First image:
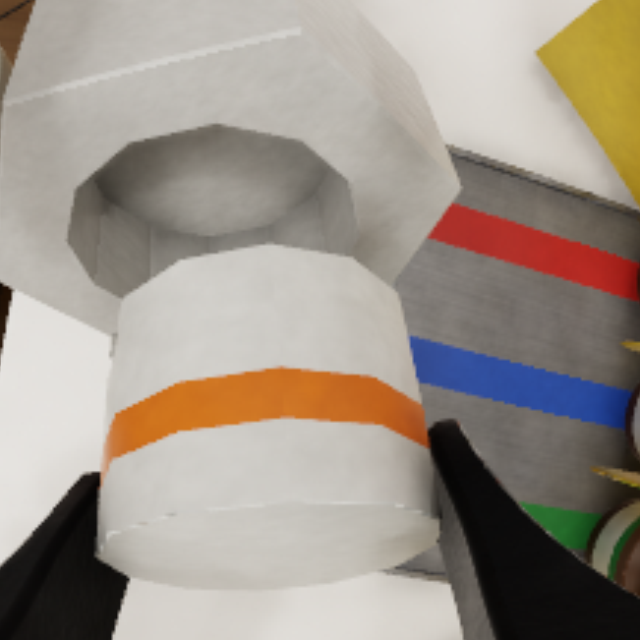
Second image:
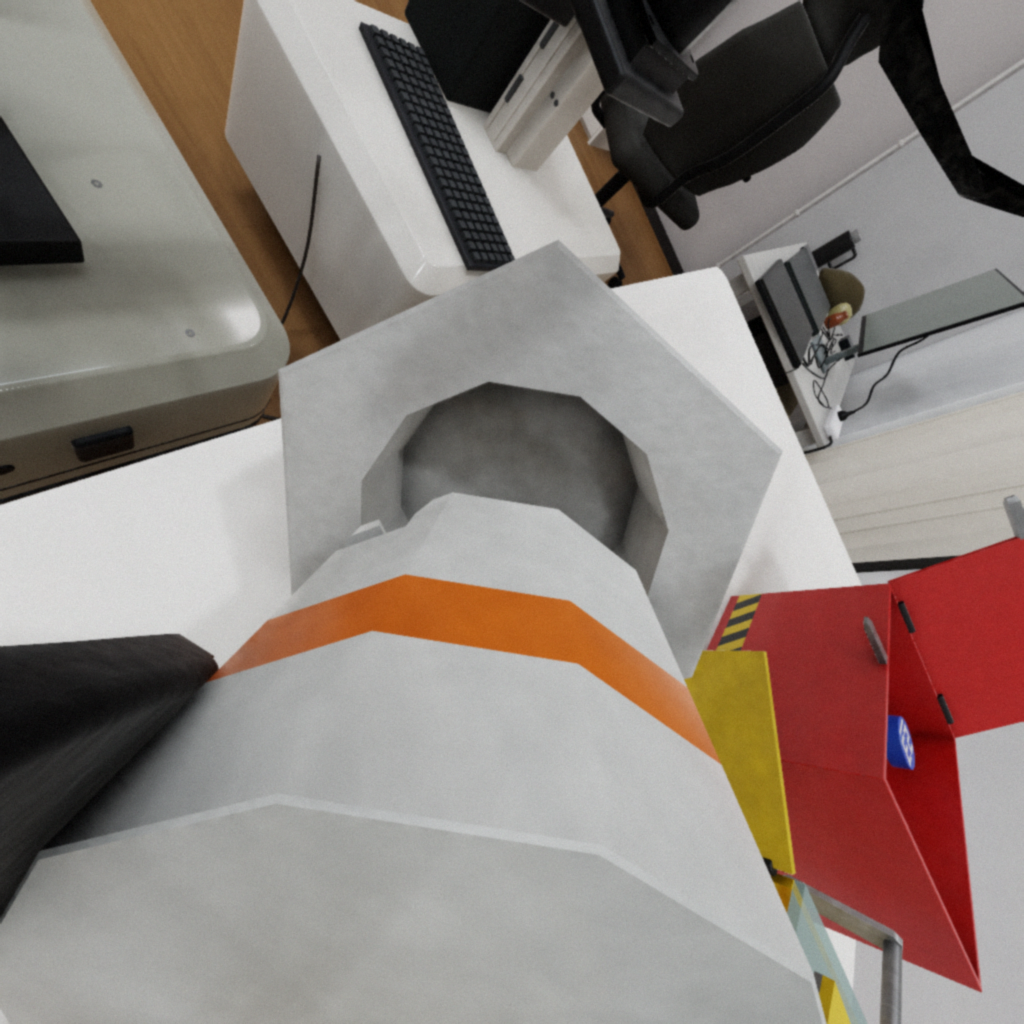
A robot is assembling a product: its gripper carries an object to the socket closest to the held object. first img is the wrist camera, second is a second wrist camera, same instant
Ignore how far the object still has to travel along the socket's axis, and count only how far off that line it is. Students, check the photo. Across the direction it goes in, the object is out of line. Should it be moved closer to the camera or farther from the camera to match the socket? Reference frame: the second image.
Closer
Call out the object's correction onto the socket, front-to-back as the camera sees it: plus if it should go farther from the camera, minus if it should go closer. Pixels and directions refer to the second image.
-14.5 mm
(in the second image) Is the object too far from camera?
Yes
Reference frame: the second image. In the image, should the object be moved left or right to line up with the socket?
Right
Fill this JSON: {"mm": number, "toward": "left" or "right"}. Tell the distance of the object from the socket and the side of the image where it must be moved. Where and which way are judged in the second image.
{"mm": 1.5, "toward": "right"}
